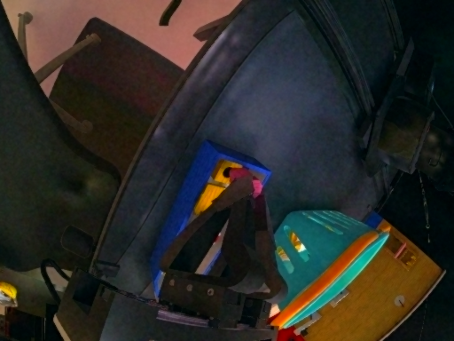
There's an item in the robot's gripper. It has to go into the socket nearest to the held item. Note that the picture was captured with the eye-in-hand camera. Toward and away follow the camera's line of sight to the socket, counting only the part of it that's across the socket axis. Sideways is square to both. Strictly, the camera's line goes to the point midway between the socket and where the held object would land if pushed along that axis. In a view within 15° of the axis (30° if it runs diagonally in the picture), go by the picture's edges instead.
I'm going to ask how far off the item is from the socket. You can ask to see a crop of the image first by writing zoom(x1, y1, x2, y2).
zoom(170, 110, 270, 210)
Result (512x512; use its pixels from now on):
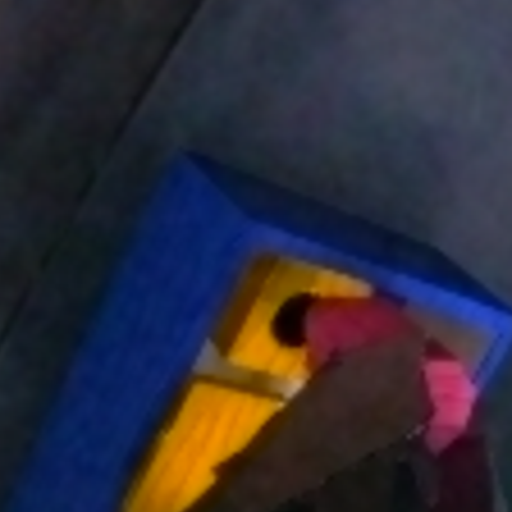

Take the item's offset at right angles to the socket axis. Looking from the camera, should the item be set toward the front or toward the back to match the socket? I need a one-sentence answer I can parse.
It should be set toward the back.

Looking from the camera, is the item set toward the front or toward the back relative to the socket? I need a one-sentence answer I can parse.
It is set toward the front.

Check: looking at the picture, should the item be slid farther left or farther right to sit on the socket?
Farther left

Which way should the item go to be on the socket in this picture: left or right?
left

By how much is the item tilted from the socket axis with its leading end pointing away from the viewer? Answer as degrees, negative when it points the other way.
5

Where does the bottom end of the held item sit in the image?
[325, 316]

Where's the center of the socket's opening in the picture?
[302, 323]

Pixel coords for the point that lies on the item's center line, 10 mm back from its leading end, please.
[351, 342]

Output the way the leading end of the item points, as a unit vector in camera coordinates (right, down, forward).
[-0.40, -0.41, 0.82]

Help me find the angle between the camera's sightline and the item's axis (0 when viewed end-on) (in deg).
36 degrees

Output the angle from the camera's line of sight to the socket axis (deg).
41 degrees

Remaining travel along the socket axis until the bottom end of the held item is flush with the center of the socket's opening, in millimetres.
8.7 mm

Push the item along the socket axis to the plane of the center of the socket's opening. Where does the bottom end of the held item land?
[302, 292]

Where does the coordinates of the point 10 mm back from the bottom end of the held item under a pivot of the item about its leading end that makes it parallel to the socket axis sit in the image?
[353, 346]
